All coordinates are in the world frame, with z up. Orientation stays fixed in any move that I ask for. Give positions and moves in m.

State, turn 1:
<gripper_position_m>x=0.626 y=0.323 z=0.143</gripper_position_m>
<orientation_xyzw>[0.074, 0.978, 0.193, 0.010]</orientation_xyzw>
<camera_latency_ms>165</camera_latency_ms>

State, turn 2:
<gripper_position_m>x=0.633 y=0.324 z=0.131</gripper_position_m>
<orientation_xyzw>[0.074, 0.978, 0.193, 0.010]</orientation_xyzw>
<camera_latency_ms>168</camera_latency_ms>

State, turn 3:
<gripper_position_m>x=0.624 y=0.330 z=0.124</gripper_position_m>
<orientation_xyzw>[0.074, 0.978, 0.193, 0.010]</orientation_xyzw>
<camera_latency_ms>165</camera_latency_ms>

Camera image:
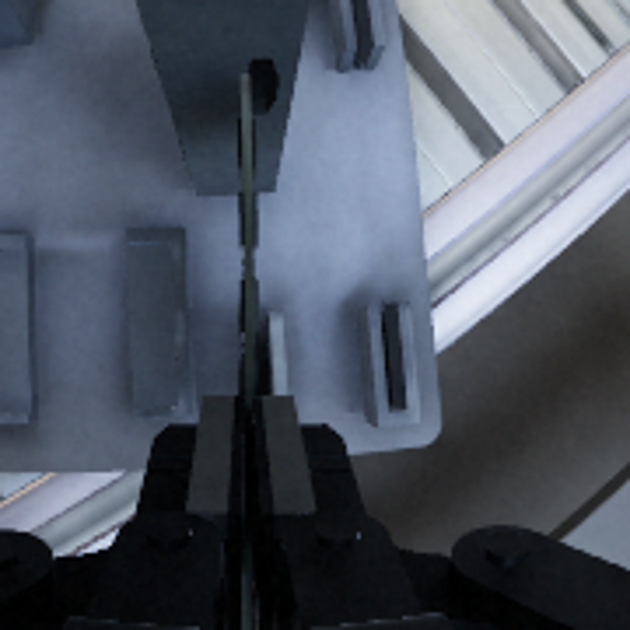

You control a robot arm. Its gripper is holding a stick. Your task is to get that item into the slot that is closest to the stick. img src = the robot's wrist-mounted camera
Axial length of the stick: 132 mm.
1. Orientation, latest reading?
[0.074, 0.978, 0.193, 0.010]
